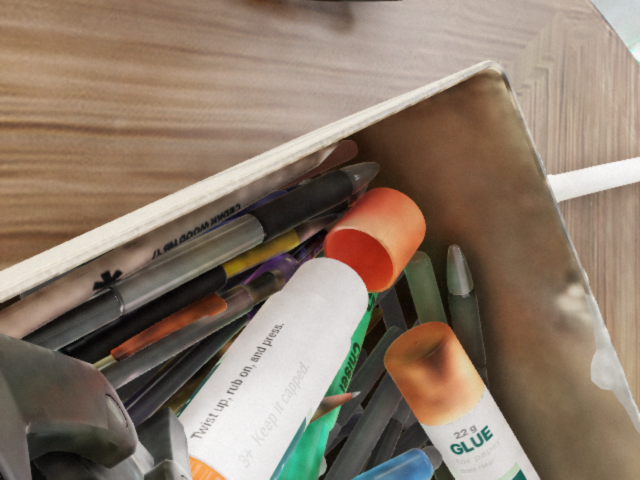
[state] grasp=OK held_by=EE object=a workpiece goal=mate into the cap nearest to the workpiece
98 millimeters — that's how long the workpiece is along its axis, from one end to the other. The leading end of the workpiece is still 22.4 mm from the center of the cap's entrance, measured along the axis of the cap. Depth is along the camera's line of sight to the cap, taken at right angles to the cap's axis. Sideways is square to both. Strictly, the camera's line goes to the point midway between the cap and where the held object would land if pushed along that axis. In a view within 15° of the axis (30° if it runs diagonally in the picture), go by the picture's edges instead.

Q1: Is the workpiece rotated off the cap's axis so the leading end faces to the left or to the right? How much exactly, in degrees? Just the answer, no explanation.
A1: 3° left

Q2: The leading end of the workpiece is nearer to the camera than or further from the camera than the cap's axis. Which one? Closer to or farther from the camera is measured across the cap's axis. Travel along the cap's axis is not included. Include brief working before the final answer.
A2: Leading end at x=330, y=292, cap at x=359, y=260
Gap along the axis ≈ 22.4 mm
Pushed straight in, it lands at x=364, y=249
Its miss has a component of 11.6 px nearer to the camera
Scale that way ≈ 2.19 px/mm
Offset = 11.6 / 2.19 = 5.3 mm
Answer: Nearer

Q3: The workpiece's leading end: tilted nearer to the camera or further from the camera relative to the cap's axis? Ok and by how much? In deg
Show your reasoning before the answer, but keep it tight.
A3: Leading end at x=330, y=292
50 mm back along its center line: x=255, y=403
If it were straight, that would be at x=233, y=414
The difference has a component of 18.4 px nearer to the camera
At about 2.05 px/mm, that's 18.4 / 2.05 = 9.0 mm
Its rear end leans asin(9.0 / 50) = 10° that way, so its leading end points further from the camera
Answer: 10° further
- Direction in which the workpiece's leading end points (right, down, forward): [0.37, -0.47, 0.80]
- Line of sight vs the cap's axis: 46°
